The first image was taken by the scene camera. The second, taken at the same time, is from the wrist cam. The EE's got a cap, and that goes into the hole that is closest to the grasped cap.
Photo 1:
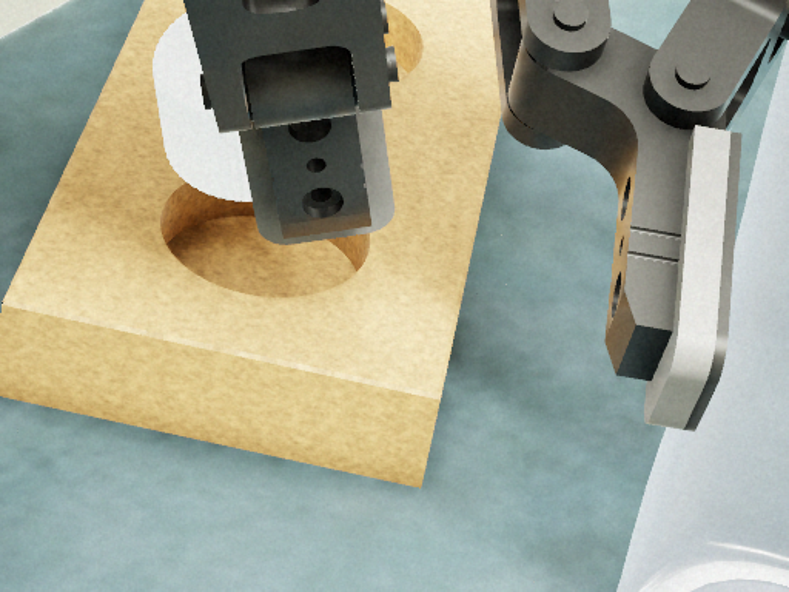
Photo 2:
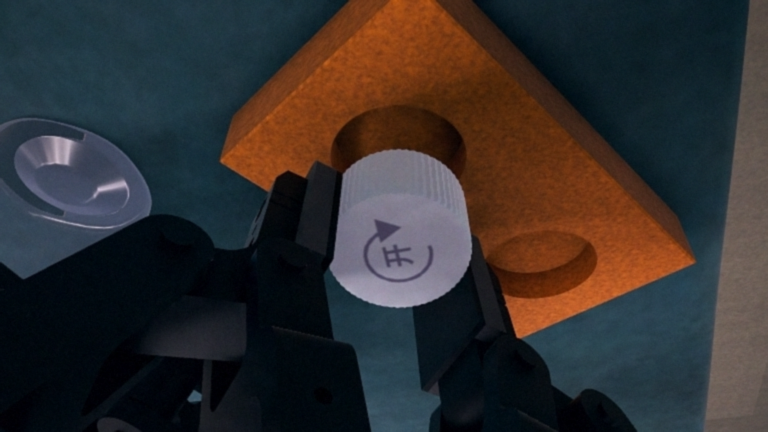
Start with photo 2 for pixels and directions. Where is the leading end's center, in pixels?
(398, 208)

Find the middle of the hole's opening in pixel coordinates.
(398, 160)

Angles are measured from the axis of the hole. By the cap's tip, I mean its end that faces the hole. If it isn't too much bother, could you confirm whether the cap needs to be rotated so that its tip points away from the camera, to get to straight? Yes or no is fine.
No

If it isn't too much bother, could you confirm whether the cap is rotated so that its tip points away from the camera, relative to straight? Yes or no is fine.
Yes

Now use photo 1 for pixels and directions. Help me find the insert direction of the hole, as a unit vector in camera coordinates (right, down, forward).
[-0.15, 0.77, 0.62]

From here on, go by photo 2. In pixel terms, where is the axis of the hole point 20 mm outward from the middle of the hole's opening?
(398, 215)

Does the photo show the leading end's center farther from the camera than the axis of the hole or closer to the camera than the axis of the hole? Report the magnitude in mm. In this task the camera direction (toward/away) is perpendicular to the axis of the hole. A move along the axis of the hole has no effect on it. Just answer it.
Closer, 4.0 mm

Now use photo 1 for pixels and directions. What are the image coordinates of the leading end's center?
(260, 135)

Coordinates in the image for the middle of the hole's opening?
(265, 230)

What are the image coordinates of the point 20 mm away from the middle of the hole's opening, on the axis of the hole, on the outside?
(279, 135)

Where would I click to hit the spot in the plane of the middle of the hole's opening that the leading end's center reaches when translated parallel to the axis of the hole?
(246, 236)

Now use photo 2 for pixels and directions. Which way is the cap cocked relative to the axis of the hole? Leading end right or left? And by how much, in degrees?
0 degrees

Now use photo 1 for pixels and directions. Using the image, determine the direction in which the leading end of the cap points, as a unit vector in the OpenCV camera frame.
[0.05, 0.68, 0.73]

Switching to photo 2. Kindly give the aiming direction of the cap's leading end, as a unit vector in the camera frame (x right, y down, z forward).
[0.02, -0.55, 0.83]

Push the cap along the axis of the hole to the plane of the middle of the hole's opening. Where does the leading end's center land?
(398, 148)

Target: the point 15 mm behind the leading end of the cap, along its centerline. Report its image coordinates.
(398, 245)

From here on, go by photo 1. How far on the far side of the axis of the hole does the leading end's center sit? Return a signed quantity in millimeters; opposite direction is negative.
-2.5

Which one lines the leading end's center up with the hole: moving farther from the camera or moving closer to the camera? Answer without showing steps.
Farther
